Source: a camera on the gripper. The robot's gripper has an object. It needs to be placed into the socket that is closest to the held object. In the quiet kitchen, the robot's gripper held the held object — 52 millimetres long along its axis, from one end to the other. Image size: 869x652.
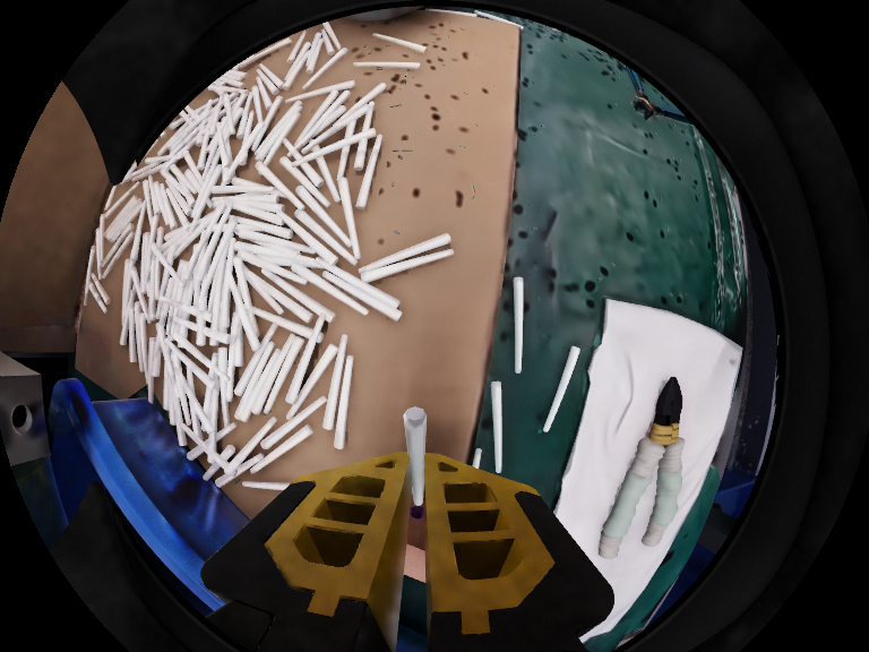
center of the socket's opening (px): (417, 512)
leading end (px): (418, 502)
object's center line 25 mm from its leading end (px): (417, 469)
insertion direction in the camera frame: [-0.12, 0.86, 0.50]
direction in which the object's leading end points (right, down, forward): [-0.02, 0.85, 0.52]
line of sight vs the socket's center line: 25°
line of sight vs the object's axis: 26°
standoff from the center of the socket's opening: 9.3 mm
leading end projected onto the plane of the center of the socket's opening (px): (416, 512)
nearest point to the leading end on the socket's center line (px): (419, 502)
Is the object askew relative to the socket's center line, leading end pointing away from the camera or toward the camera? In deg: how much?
2° away
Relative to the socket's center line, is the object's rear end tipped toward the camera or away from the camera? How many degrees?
2° toward
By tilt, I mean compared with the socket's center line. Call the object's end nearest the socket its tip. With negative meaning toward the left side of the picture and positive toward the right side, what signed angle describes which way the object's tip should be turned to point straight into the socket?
-5°
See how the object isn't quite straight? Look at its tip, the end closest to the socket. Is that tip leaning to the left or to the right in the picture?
Right
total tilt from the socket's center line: 6°
